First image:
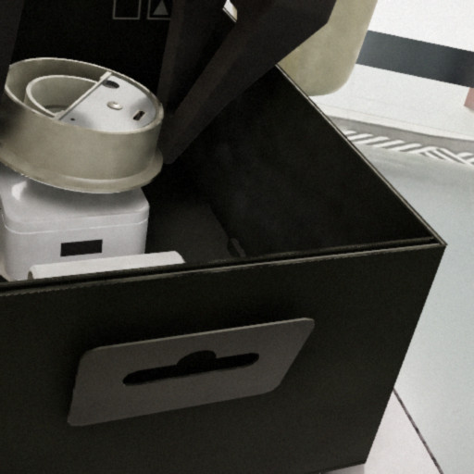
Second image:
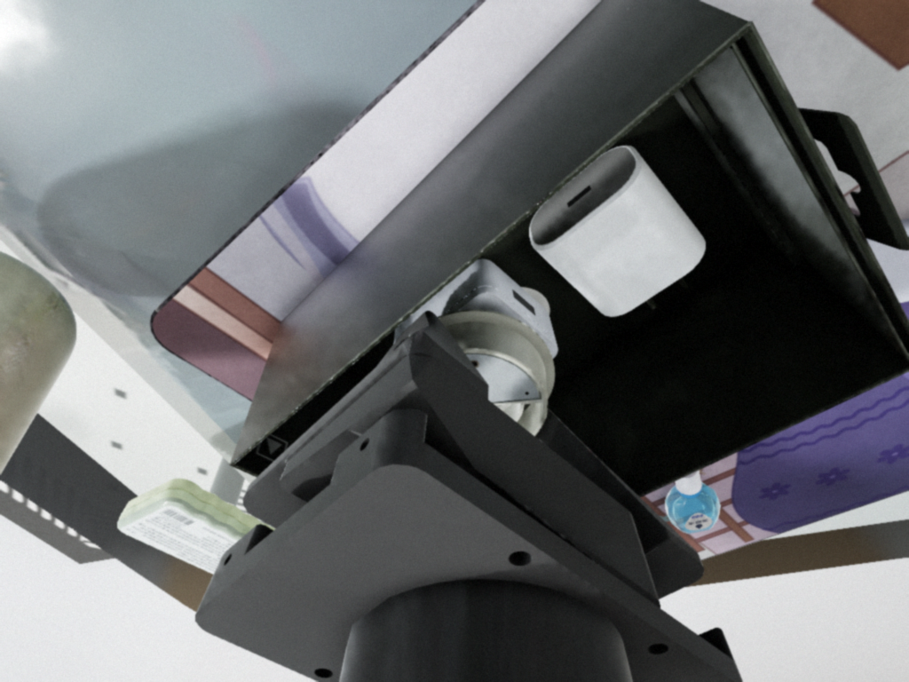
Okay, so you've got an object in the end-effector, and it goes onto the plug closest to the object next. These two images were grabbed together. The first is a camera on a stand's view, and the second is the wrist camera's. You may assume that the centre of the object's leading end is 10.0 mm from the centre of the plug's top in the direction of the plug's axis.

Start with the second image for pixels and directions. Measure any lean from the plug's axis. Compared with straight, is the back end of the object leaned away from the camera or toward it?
Toward the camera
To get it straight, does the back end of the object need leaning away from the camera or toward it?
Away from the camera
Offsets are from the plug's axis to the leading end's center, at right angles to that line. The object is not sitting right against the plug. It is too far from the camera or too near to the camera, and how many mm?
Too near to the camera, by 3 mm.
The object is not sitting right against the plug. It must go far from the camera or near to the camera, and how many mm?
Far from the camera, by 3 mm.
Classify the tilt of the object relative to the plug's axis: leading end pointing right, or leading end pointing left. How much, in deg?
Right, 5.2 degrees
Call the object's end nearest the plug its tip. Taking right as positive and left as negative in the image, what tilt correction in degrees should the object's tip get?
-5.2°
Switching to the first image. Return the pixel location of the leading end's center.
(73, 146)
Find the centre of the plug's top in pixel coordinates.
(64, 170)
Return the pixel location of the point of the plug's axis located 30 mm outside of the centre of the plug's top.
(68, 86)
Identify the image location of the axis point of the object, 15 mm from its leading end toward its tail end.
(82, 104)
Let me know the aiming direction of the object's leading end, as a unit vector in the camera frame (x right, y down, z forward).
[-0.29, 0.81, 0.50]
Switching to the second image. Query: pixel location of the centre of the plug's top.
(474, 360)
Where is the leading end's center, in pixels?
(476, 373)
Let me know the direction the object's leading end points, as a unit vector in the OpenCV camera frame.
[0.07, -0.57, 0.82]
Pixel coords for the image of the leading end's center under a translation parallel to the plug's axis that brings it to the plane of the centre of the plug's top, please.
(474, 355)
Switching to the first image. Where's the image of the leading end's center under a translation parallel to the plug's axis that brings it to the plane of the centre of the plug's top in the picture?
(72, 173)
